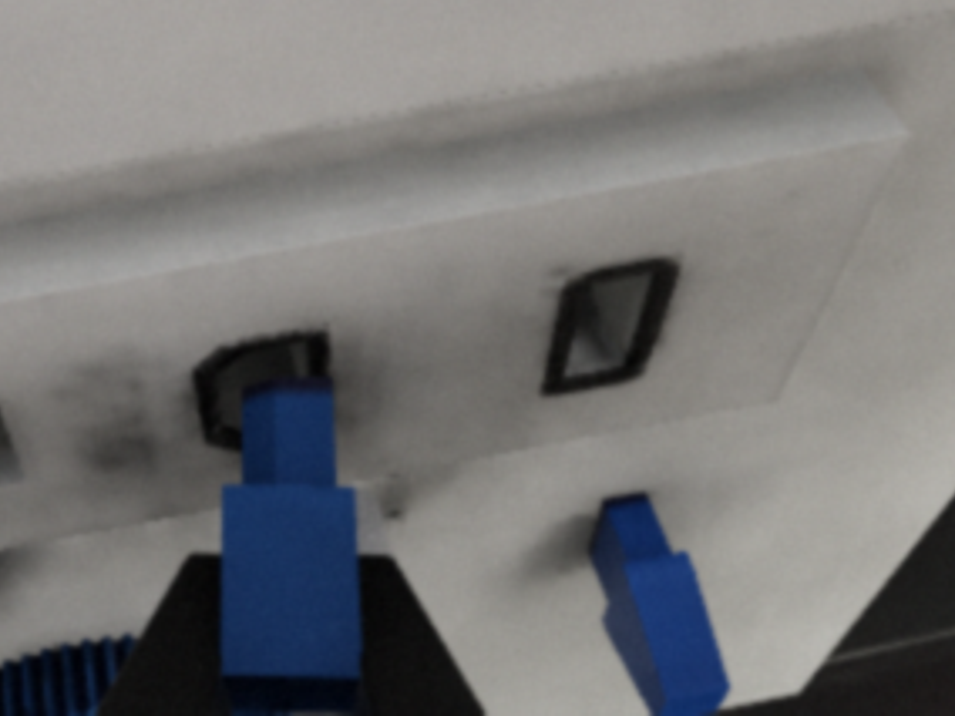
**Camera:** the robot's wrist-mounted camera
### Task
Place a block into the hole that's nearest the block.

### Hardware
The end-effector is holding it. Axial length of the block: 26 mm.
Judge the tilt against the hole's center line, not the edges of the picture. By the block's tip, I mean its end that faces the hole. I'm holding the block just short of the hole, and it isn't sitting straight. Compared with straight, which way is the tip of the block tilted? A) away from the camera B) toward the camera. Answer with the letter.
B

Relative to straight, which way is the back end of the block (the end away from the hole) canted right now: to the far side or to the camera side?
Far side

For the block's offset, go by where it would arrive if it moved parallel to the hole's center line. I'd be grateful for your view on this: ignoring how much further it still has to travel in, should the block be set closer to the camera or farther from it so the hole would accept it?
farther

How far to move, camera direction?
2.0 mm away from the camera.

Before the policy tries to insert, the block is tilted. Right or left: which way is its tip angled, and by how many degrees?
Right, 12.6 degrees
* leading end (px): [287, 408]
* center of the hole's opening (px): [266, 395]
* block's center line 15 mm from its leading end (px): [290, 562]
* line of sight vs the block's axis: 70.8 degrees
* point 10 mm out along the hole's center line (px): [287, 484]
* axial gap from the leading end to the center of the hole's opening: 3.1 mm
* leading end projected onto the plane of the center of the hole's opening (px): [281, 381]
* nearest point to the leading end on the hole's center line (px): [272, 421]
